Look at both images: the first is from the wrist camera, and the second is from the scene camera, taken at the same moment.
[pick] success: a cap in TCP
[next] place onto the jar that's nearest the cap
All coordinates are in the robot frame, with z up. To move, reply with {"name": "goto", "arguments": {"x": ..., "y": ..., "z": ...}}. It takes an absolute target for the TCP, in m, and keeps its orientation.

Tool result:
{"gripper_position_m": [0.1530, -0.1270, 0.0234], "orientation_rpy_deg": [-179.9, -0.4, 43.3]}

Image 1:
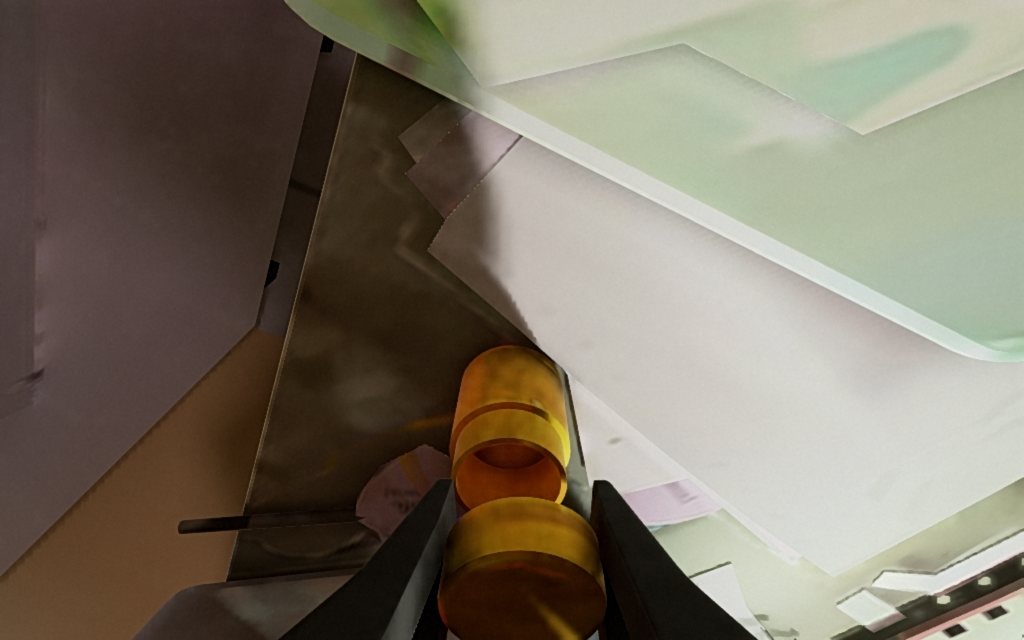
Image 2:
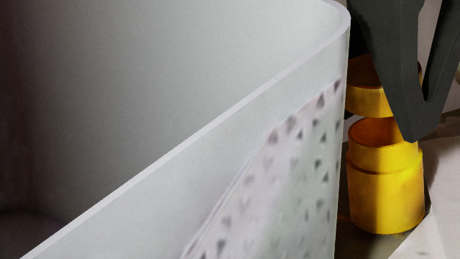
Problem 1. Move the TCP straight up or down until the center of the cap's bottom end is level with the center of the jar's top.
{"name": "goto", "arguments": {"x": 0.1530, "y": -0.1270, "z": 0.0082}}
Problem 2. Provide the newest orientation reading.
[-179.9, -0.4, 43.3]
